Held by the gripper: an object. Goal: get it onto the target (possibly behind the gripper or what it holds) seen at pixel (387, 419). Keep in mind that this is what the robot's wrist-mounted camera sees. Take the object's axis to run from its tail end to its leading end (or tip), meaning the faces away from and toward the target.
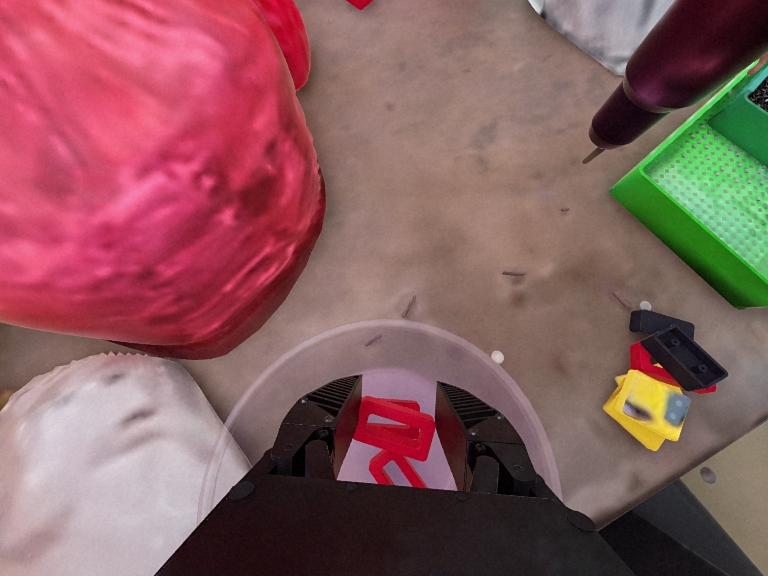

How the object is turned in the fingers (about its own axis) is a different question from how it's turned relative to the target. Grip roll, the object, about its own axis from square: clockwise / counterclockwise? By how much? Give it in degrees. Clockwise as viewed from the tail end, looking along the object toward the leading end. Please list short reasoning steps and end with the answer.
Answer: Across its leading end, its midline runs from [358, 412] to [429, 434]
Square in the fingers, that would run from [357, 420] to [430, 426]
So it's rolled about 12° clockwise
=> Clockwise, 12°
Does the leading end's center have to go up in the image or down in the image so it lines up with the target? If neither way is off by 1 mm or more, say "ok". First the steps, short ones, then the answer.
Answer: Leading end at [393, 423], target at [387, 419]
Gap along the axis ≈ 22.9 mm
Pushed straight on, it lands at [392, 414]
Its miss has a component of 4.9 px up in the image
Scale that way ≈ 1.52 px/mm
Offset = 4.9 / 1.52 = 3.2 mm
=> Down
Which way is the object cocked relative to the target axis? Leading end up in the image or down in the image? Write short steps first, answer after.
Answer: Leading end at [393, 423]
10 mm back along its center line: [393, 430]
If it were straight, that would be at [394, 428]
The difference has a component of 2.3 px down in the image
At about 1.83 px/mm, that's 2.3 / 1.83 = 1.3 mm
Its tail end leans asin(1.3 / 10) = 7° that way, so its leading end points up in the image
=> Up
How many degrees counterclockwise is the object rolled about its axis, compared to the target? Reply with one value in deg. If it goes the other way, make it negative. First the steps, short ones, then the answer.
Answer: Across its leading end, its midline runs from [358, 412] to [429, 434]
Matched to the target, that would run from [357, 420] to [430, 426]
So it's rolled about 13° clockwise
=> -13
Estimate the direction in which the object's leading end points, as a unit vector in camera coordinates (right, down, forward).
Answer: [0.04, 0.07, 1.00]
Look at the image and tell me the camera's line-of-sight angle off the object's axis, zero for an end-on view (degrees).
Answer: 22°
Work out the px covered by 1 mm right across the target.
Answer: 1.4
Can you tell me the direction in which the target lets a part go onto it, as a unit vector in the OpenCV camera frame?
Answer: [0.00, 0.20, 0.98]
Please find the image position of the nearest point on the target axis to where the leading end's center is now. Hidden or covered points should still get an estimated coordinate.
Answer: [387, 429]
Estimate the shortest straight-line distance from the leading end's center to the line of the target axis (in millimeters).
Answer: 5.2 mm
